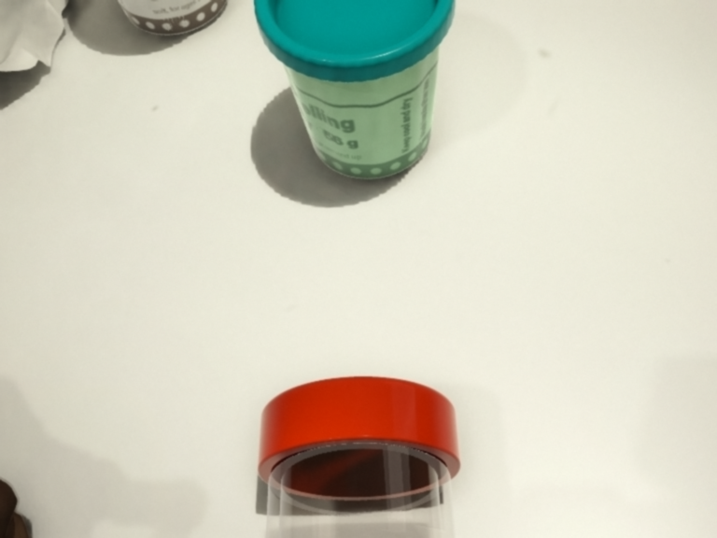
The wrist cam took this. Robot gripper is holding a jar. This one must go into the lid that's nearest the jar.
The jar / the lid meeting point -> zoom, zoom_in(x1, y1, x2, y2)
zoom_in(190, 178, 550, 538)
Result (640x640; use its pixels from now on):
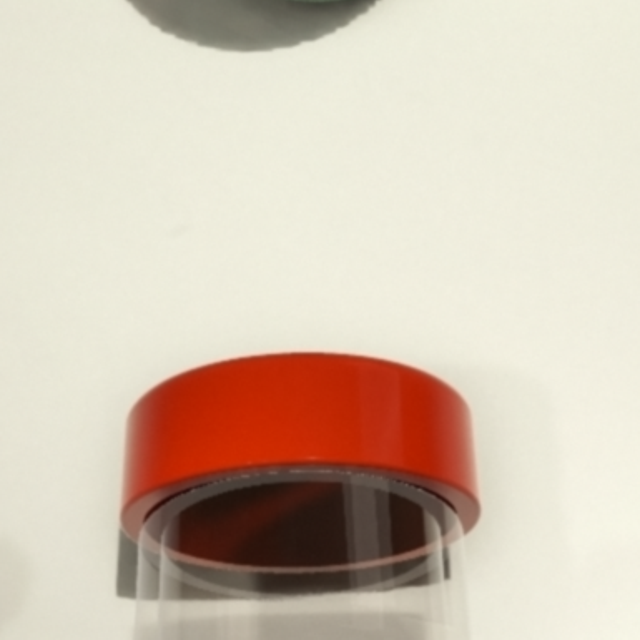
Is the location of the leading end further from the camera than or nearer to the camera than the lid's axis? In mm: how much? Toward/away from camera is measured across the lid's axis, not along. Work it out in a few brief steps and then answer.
Leading end at (300, 539), lid at (300, 522)
Gap along the axis ≈ 3.9 mm
Pushed straight in, it lands at (300, 507)
Its miss has a component of 14.7 px nearer to the camera
Scale that way ≈ 2.48 px/mm
Offset = 14.7 / 2.48 = 5.9 mm
=> Nearer, 5.9 mm
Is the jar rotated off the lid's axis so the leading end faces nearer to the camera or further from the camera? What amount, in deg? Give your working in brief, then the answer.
If it were straight, the jar would be seen about 74° from end-on
It's seen about 67° from end-on
Its rear end leans 74 - 67 = 7° nearer to the camera, so its leading end points further from the camera
=> Further, 7°
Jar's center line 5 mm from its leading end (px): (301, 580)
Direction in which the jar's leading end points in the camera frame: [-0.02, -0.80, 0.60]
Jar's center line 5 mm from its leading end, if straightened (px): (301, 582)
